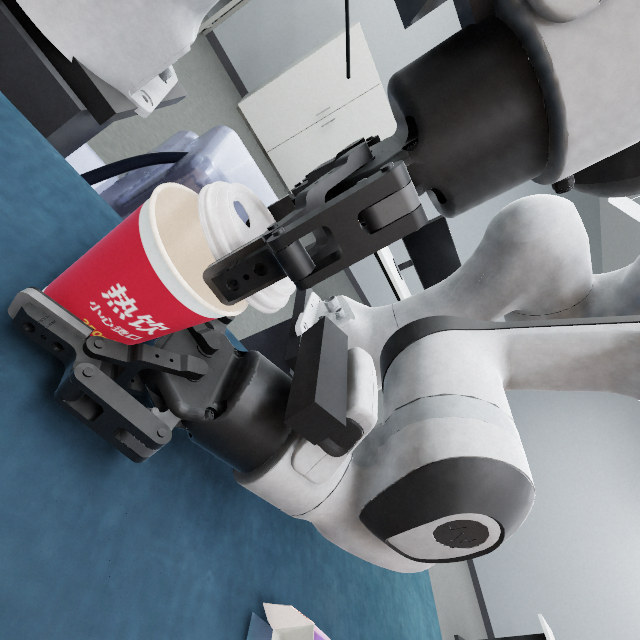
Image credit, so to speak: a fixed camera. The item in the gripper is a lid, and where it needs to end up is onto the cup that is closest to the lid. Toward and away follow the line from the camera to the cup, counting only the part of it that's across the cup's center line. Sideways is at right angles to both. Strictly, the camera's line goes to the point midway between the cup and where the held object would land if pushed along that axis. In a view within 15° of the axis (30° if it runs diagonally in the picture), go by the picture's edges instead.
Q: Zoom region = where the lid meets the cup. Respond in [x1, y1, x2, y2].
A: [90, 150, 340, 400]
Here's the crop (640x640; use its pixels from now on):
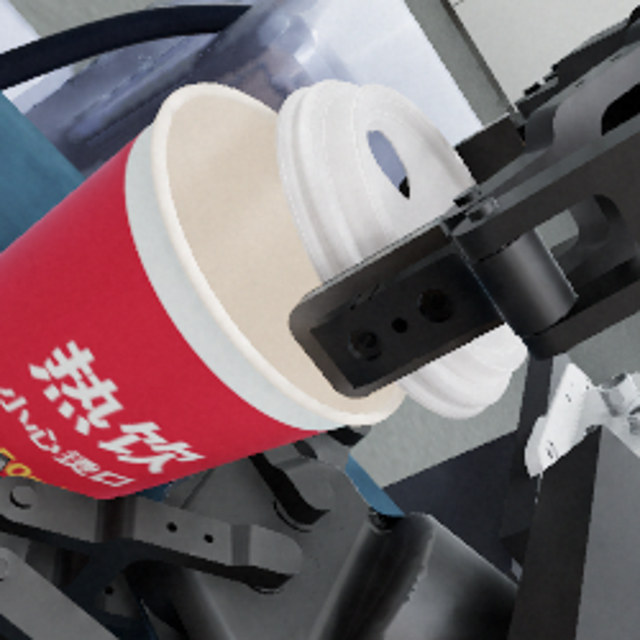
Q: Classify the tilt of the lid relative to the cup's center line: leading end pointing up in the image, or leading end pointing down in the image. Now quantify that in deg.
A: 0°
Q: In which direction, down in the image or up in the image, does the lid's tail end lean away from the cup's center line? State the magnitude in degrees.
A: 0°
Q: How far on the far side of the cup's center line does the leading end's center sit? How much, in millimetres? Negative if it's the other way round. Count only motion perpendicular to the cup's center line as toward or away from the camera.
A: 18.6
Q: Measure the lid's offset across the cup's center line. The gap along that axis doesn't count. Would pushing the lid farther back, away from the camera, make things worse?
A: Yes
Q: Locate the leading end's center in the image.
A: [399, 256]
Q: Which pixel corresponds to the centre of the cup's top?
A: [305, 254]
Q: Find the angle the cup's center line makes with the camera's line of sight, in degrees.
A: 62°
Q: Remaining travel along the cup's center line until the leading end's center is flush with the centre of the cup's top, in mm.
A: 11.1 mm
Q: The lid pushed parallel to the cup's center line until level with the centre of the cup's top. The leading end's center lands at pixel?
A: [361, 276]
